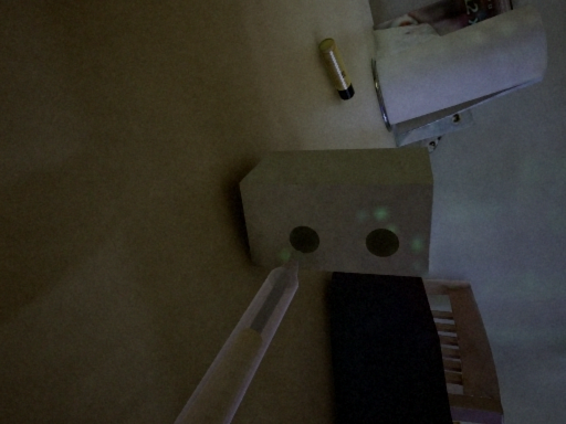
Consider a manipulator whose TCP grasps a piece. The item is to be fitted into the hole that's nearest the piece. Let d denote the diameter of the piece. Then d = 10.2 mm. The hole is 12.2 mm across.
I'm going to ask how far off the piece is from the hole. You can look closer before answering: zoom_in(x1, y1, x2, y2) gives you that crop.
zoom_in(230, 230, 350, 350)
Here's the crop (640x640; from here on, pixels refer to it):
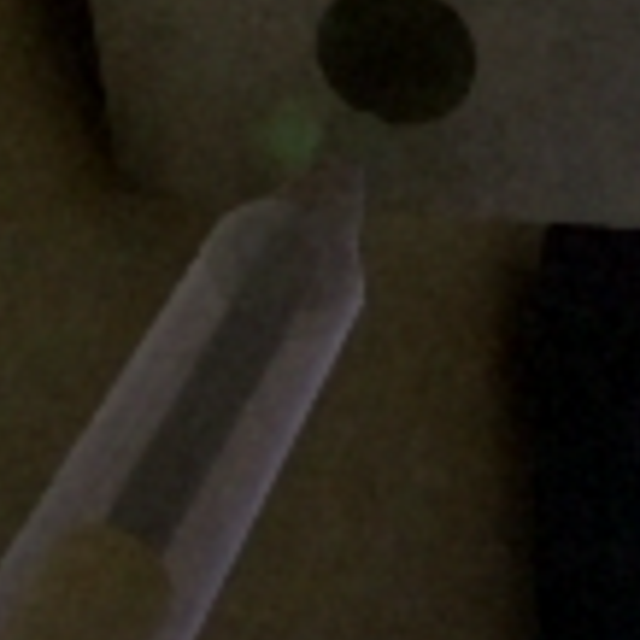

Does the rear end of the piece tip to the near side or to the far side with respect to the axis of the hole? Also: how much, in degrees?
1° to the near side

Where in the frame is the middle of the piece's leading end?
(358, 142)

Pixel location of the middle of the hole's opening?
(395, 54)

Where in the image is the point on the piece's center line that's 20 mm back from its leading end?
(264, 307)

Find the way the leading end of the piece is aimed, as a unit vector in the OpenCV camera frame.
[0.31, -0.40, 0.86]

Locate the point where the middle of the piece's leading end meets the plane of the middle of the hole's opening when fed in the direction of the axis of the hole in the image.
(399, 49)
